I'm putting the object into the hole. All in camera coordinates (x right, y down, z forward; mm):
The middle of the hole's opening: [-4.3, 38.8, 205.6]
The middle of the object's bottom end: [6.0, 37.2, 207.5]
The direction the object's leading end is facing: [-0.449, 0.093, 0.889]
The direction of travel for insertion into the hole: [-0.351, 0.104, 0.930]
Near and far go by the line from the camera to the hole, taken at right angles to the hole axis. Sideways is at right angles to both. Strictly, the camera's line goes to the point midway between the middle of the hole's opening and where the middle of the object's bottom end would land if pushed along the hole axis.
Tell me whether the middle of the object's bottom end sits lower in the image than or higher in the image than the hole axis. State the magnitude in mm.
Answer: Higher, 3.7 mm
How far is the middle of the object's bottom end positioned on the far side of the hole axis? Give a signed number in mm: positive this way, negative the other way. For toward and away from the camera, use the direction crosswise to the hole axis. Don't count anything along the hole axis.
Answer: 9.7
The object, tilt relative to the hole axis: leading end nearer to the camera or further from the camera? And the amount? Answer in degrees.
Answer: Nearer, 6 degrees
